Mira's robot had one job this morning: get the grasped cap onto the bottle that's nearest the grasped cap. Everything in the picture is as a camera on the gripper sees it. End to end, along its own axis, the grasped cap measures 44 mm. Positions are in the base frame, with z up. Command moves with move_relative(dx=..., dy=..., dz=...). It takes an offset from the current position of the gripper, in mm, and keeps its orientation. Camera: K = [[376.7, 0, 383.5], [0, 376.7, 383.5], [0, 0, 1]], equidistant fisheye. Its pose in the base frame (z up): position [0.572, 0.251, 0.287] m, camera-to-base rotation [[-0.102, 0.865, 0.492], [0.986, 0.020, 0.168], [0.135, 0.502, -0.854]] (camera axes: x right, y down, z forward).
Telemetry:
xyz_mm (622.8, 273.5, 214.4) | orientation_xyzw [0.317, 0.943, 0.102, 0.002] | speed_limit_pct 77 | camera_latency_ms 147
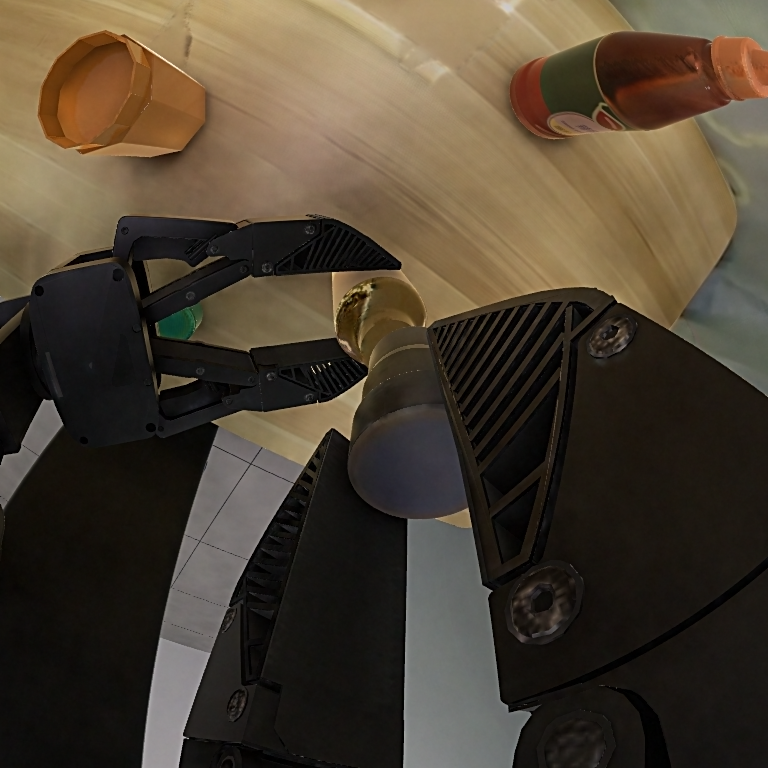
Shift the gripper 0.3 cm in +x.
move_relative(dx=3.0, dy=0.0, dz=0.0)
